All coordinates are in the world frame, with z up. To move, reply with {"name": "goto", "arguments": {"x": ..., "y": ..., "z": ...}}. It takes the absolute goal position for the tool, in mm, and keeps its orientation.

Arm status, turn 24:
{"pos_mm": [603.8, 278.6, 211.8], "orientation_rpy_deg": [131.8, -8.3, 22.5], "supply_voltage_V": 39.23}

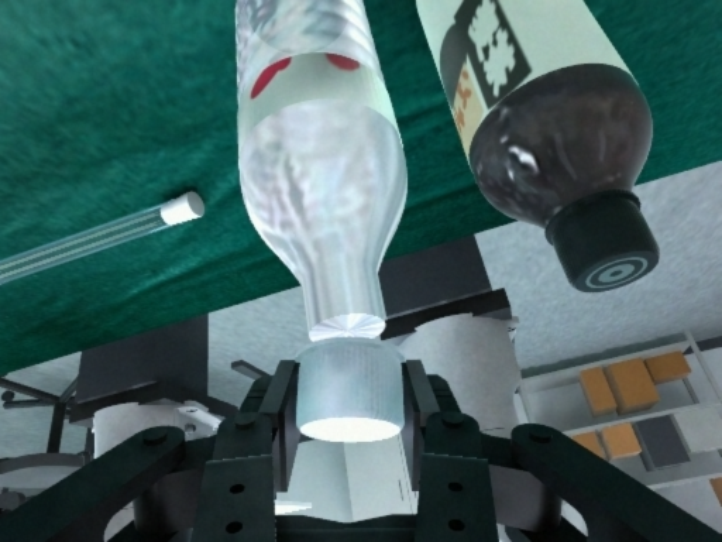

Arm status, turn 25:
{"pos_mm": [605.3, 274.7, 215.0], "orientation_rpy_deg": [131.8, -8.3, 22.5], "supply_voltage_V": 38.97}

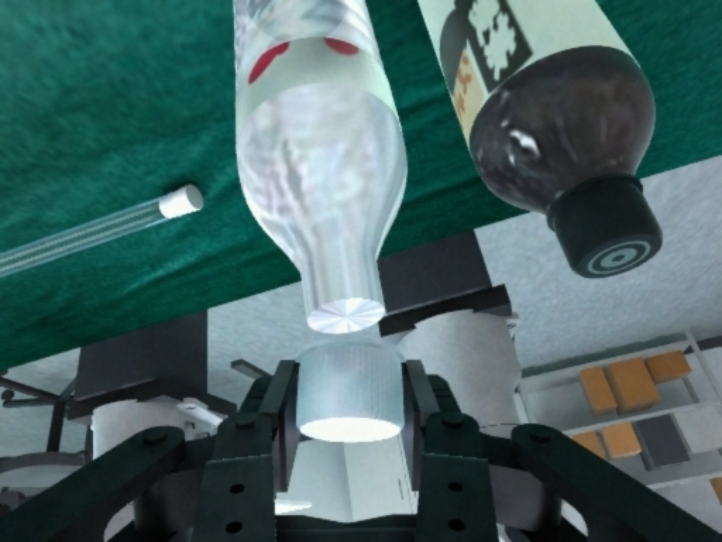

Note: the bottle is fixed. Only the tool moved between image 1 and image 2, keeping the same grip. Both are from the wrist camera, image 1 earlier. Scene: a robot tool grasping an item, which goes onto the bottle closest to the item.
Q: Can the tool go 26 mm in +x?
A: {"name": "goto", "arguments": {"x": 631.3, "y": 274.7, "z": 215.0}}

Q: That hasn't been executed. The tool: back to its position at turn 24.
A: {"name": "goto", "arguments": {"x": 603.8, "y": 278.6, "z": 211.8}}
